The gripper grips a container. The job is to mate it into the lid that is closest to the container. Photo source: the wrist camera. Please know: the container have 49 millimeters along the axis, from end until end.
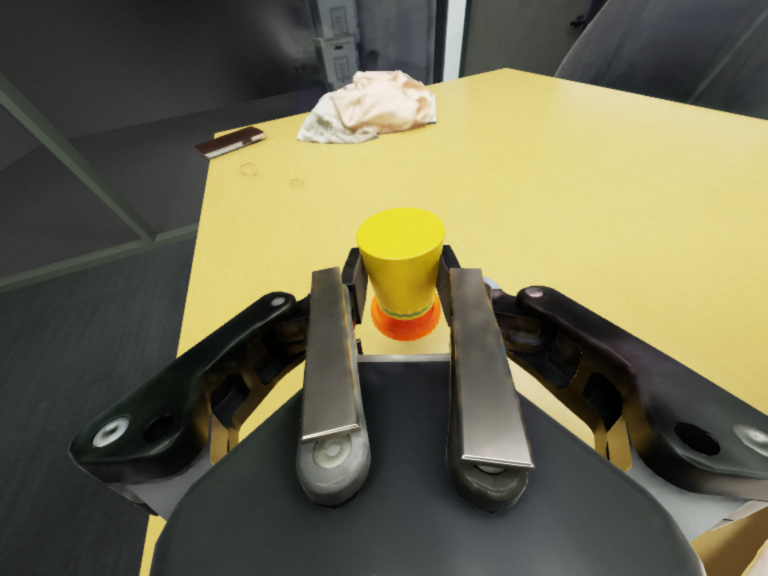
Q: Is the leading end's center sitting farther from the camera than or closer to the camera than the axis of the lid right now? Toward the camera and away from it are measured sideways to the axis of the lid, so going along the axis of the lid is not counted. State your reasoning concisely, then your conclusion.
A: Leading end at (405, 297), lid at (405, 304)
Gap along the axis ≈ 18.9 mm
Pushed straight in, it lands at (406, 314)
Its miss has a component of 10.5 px closer to the camera
Scale that way ≈ 1.2 px/mm
Offset = 10.5 / 1.2 = 8.8 mm
Answer: closer

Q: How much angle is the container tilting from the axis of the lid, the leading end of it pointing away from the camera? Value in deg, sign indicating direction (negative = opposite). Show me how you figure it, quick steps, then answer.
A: If it were straight, the container would be seen about 38° from end-on
It's seen about 41° from end-on
Its top leans 41 - 38 = 3° farther from the camera, so its leading end points closer to the camera
Answer: -3

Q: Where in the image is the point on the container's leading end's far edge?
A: (404, 277)

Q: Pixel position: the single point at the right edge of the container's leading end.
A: (434, 295)

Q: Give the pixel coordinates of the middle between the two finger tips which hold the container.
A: (401, 262)

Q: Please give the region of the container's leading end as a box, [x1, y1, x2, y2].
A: [377, 277, 434, 320]

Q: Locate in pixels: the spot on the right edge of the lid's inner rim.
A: (433, 303)

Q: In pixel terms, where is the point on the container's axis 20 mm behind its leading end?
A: (403, 274)

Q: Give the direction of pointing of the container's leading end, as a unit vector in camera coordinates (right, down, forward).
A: [0.12, 0.68, 0.73]
